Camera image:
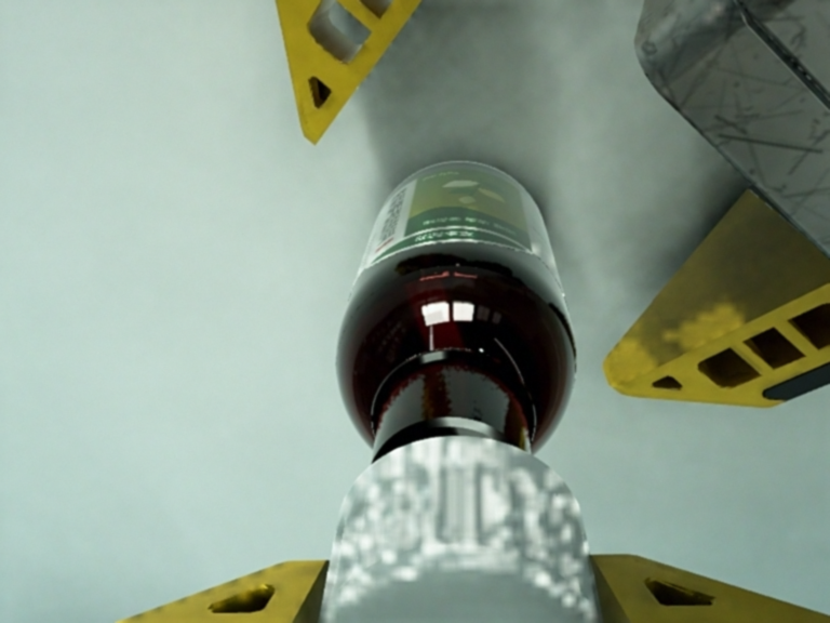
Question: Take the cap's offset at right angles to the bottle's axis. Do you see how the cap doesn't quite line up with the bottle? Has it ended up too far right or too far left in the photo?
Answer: It's ended up too far right.
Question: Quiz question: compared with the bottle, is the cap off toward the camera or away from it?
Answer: Toward it
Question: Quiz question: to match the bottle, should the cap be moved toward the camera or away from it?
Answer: Away from it
